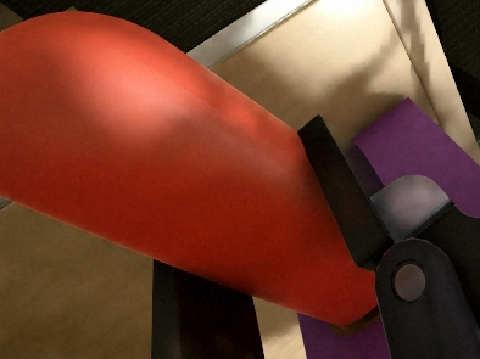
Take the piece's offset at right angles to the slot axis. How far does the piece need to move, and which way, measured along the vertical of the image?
0.6 mm toward the top
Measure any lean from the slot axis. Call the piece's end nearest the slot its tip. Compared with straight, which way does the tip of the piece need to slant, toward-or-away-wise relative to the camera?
Away from the camera
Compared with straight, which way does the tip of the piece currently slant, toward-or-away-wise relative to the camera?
Toward the camera
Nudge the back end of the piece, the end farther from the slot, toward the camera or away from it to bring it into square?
Toward the camera
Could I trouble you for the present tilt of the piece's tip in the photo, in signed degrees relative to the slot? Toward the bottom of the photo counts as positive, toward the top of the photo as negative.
-4°
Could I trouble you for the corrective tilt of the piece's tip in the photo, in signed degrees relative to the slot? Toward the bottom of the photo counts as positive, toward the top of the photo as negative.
+4°
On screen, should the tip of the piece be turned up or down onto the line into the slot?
down
